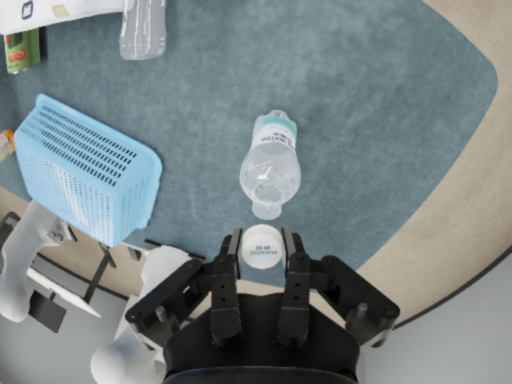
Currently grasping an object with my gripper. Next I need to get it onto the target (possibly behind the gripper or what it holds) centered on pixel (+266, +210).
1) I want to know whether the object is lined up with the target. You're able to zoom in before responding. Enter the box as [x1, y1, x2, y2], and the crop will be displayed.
[200, 160, 310, 270]
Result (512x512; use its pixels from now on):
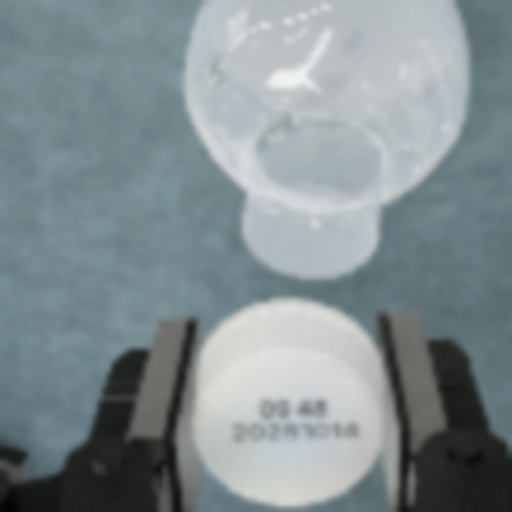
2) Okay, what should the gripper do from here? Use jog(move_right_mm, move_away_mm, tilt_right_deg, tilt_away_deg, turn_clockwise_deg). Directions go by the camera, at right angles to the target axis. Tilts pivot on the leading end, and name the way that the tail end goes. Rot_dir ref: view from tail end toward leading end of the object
jog(0.5, -0.3, -4, 23, 0)
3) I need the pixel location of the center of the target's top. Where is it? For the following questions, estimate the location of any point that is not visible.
(309, 233)
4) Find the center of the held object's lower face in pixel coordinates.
(289, 382)
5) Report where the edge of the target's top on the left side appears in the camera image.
(241, 225)
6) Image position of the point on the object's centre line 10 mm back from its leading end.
(289, 416)
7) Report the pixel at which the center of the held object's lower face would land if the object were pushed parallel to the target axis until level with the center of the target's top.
(307, 233)
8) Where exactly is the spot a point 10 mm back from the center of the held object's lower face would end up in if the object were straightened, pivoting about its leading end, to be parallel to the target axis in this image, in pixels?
(283, 433)
